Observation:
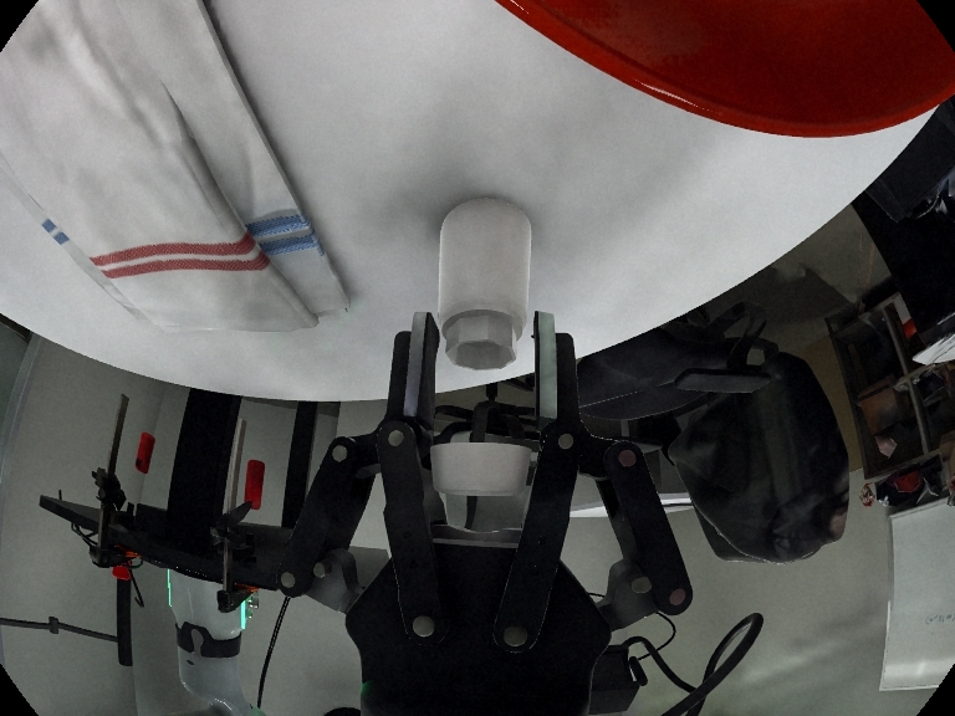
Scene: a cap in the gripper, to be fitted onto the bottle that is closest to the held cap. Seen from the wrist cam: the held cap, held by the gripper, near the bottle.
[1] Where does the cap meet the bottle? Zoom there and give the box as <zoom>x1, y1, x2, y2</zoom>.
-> <zoom>270, 200, 570, 500</zoom>
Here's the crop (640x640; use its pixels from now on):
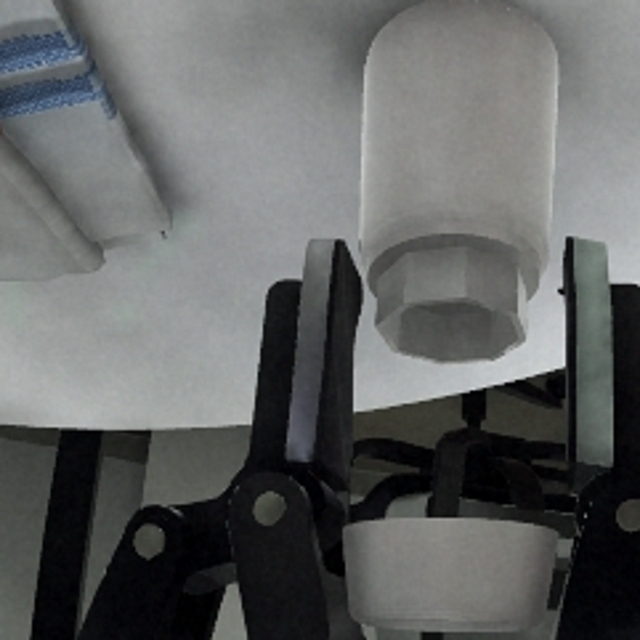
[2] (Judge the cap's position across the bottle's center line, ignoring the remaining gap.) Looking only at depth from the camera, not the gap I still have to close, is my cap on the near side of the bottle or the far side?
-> It's on the near side.
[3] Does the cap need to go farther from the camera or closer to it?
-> Farther from the camera, by 12.7 mm.
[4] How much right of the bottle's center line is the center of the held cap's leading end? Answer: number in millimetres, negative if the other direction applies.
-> 0.6
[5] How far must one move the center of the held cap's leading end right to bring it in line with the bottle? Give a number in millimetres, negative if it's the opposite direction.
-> -0.6
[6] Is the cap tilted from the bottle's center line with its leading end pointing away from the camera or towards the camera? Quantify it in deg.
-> 5 degrees towards
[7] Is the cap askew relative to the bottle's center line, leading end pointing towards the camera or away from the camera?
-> towards
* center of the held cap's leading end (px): [450, 535]
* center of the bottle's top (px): [451, 333]
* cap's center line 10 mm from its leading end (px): [448, 600]
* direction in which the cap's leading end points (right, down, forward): [0.03, -0.93, 0.37]
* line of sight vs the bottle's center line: 64 degrees
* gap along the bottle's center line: 40.2 mm
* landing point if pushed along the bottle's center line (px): [456, 300]
